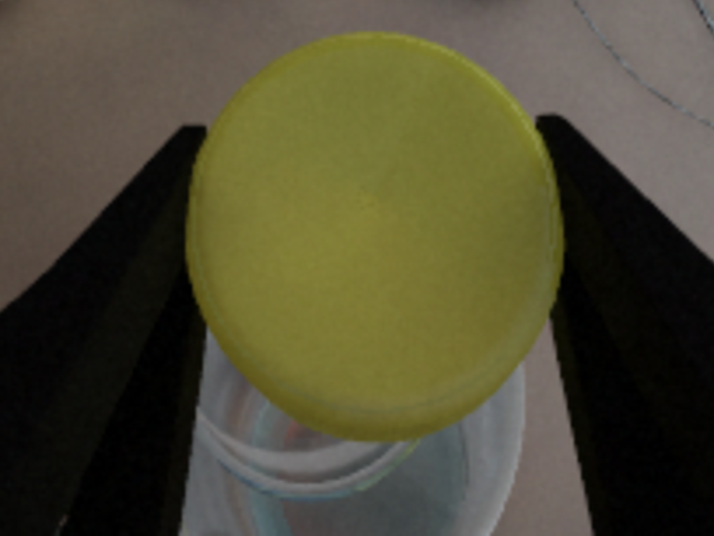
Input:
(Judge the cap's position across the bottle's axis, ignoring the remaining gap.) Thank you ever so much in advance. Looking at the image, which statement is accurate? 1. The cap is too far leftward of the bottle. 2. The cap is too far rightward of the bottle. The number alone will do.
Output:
2
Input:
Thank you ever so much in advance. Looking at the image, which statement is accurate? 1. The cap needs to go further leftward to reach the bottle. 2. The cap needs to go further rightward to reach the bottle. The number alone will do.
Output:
1
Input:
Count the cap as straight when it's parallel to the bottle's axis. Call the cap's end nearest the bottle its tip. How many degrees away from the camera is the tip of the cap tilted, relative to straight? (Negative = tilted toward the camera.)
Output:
3°
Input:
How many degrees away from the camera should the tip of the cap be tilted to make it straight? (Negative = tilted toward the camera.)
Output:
-3°
